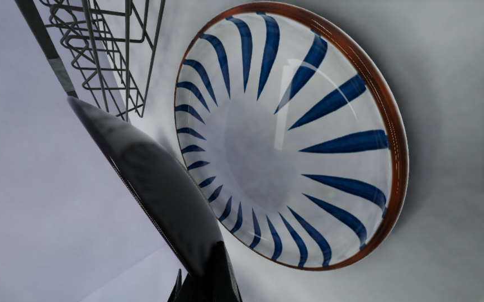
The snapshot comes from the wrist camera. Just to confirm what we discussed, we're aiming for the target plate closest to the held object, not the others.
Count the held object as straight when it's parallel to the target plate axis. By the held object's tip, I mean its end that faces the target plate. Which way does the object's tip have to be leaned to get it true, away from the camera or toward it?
Away
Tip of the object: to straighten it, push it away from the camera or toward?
Away
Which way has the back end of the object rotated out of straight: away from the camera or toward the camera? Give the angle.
Away from the camera, 4°
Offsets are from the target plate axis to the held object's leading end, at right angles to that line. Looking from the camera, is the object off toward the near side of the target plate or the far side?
Far side
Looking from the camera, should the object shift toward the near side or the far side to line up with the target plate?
Near side
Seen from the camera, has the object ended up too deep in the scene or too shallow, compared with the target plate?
Too deep
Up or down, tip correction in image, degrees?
Down 8°
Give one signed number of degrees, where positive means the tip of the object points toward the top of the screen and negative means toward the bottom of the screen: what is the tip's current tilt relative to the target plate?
8
